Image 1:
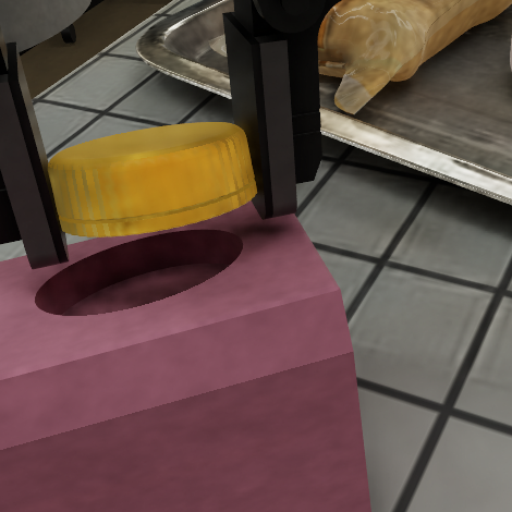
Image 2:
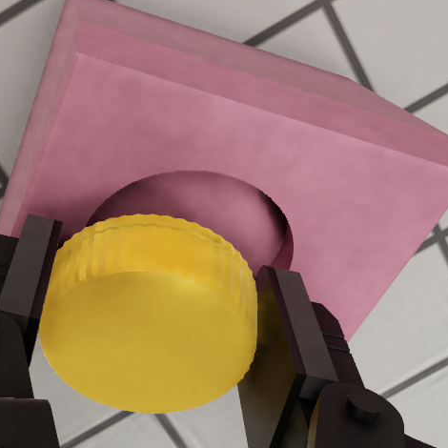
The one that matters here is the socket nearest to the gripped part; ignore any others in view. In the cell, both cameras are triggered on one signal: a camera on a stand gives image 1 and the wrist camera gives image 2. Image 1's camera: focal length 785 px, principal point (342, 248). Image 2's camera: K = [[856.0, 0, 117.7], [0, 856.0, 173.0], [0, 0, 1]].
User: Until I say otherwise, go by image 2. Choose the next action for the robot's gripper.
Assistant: Swing the gripped part's back end 4° right, pivoting on its leading end. Shift the gripped part 7.3 mm right. Then slide it straight in.
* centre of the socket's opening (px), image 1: (141, 267)
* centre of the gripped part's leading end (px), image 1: (160, 206)
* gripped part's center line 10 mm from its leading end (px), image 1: (150, 158)
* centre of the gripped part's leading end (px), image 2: (150, 293)
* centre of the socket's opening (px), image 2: (186, 255)
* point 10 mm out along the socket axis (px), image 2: (188, 291)
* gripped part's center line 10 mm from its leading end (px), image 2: (147, 333)
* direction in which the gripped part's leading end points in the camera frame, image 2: [0.08, -0.61, 0.79]
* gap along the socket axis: 10.9 mm
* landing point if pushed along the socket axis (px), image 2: (149, 254)
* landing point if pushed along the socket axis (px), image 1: (174, 256)
